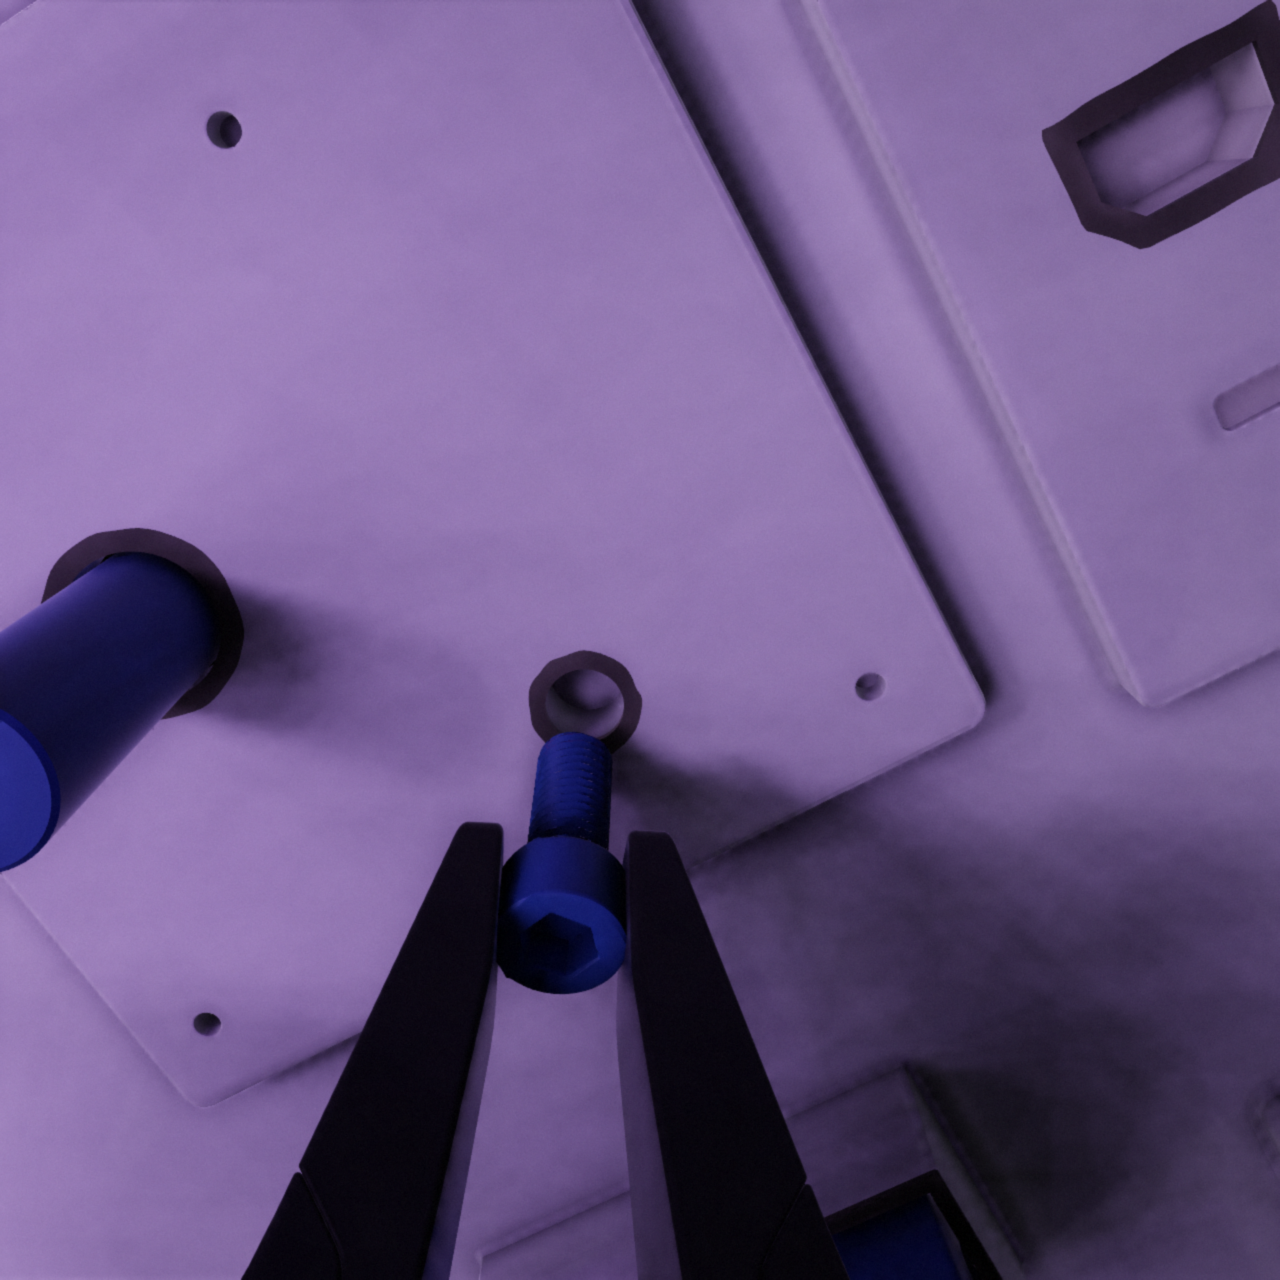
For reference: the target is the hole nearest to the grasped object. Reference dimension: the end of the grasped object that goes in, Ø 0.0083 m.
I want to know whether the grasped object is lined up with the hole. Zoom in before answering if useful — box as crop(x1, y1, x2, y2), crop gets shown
crop(390, 580, 820, 1010)
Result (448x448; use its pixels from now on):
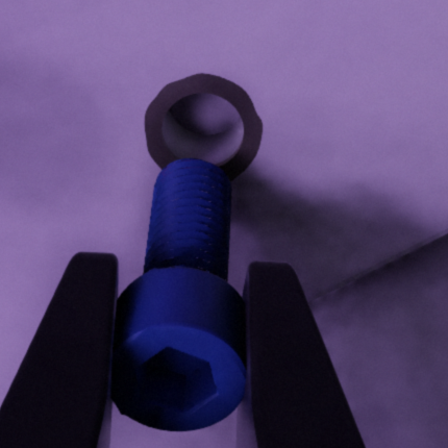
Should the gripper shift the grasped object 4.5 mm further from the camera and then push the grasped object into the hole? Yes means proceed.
No. That move goes the wrong way. Swing the grasped object's tail end 11 degrees nearer to the camera, pivoting on its leading end. Move the grasped object 4.5 mm nearer to the camera. Then slide it straight in.
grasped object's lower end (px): x=193, y=186
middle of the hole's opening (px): x=202, y=131
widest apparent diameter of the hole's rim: 82 px
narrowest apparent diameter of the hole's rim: 76 px
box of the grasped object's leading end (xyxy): [154, 154, 231, 217]
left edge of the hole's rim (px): x=161, y=127
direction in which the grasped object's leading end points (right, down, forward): [0.01, -0.50, 0.87]
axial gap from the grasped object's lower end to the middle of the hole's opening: 4.4 mm
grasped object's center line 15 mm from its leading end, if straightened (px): x=186, y=252
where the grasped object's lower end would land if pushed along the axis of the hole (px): x=194, y=169
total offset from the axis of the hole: 4.5 mm
